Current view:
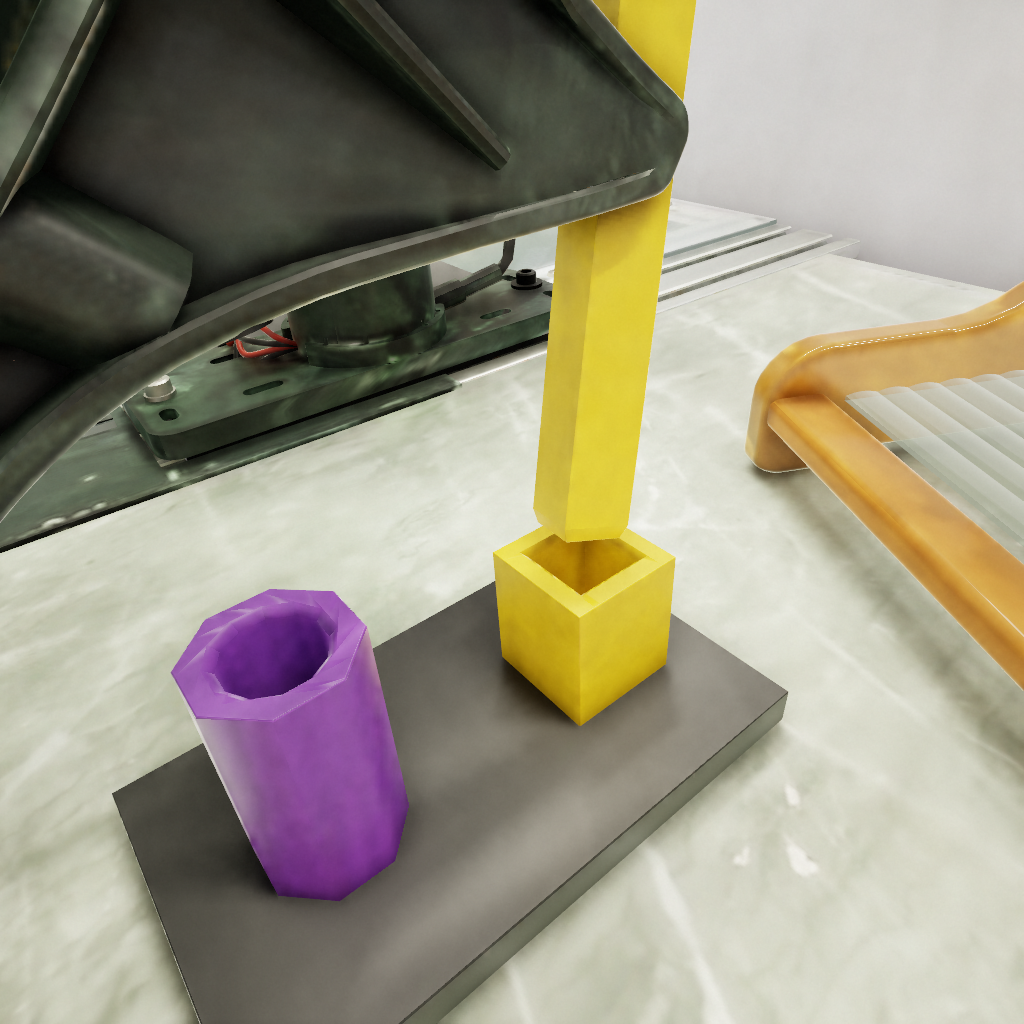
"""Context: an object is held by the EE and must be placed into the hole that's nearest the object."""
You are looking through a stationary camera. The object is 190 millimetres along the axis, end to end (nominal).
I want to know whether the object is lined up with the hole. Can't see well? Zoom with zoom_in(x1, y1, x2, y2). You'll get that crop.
zoom_in(380, 210, 850, 680)
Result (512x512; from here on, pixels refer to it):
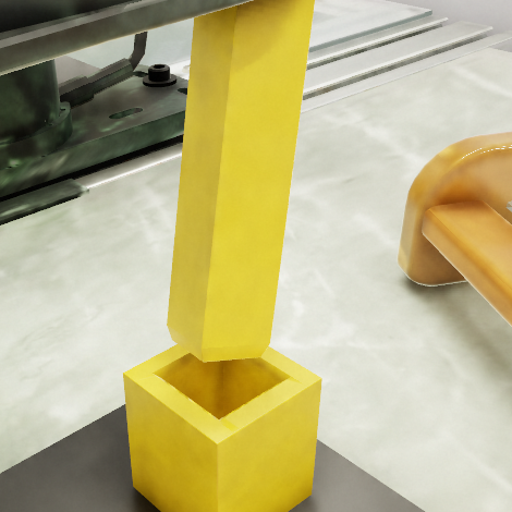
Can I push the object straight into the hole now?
No. Swing the object's rear end 6° left and 19° to the near side, pivoting on its lower end. Roll it 14° counterclockwise, as seen from its rear end. Shift the object 0.9 mm right and 1.8 mm to the near side. Then slide it straight in.
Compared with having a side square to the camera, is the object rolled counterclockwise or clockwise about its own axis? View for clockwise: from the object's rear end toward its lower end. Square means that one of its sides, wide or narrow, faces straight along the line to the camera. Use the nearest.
counterclockwise
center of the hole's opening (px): [221, 374]
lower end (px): [215, 349]
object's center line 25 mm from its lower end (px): [230, 212]
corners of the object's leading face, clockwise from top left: [168, 340], [228, 336], [265, 358], [201, 363]
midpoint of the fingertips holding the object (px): [241, 7]
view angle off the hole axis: 51°
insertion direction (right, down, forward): [0.06, 0.82, 0.57]
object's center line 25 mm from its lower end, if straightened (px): [215, 226]
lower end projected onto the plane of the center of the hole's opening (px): [216, 368]
